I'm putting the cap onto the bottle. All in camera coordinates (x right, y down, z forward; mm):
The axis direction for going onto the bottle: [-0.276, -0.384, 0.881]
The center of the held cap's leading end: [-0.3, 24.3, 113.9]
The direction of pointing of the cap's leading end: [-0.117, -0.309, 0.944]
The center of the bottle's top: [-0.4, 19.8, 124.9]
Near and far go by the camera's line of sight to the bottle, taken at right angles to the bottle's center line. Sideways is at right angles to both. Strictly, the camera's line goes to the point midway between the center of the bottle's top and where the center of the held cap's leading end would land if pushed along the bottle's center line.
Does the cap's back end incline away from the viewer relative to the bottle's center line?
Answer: No

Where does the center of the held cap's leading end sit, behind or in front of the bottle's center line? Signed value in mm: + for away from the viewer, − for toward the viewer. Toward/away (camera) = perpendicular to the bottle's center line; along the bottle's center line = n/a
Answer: -1.4

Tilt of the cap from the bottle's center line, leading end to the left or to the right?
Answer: Right

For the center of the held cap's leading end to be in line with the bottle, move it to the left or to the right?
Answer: Right
